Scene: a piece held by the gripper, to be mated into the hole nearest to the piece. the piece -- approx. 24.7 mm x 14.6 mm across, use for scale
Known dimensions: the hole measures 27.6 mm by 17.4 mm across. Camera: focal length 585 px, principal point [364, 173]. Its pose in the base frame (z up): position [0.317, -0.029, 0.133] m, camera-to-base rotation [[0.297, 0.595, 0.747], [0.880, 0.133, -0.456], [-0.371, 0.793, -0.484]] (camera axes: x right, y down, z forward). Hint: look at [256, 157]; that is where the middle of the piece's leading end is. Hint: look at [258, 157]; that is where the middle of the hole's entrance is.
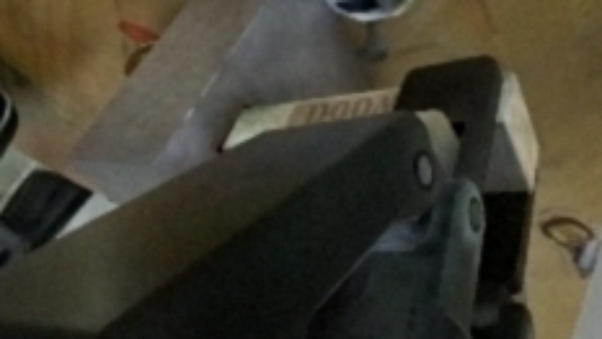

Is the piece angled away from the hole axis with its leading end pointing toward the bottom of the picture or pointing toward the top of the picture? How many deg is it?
down, 6 deg
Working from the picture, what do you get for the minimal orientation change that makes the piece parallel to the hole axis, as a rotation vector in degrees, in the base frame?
[7, 1, 0]
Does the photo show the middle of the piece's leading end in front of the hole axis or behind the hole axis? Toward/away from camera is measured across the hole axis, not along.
in front
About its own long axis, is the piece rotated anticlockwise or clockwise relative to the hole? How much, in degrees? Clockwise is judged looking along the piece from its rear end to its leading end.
clockwise, 1 deg
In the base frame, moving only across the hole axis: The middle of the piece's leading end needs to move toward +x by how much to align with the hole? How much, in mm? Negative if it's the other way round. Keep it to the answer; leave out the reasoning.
2.0
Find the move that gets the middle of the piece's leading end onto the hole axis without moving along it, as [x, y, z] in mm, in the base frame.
[2.0, 0.3, -1.4]
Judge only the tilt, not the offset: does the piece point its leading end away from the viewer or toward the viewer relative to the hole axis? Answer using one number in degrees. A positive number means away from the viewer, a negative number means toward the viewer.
-4
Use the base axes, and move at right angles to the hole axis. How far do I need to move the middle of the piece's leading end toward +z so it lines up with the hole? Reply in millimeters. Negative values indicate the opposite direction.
-1.4
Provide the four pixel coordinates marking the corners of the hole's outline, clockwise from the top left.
[246, 102], [294, 163], [269, 209], [215, 150]
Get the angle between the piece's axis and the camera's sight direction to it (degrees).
50 deg
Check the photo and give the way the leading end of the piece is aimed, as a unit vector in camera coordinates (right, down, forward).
[-0.87, 0.05, 0.50]
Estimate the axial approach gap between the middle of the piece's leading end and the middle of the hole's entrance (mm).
1.6 mm
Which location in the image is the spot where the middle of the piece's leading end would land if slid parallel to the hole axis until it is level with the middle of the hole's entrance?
[252, 157]
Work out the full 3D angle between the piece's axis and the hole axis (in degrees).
7 deg
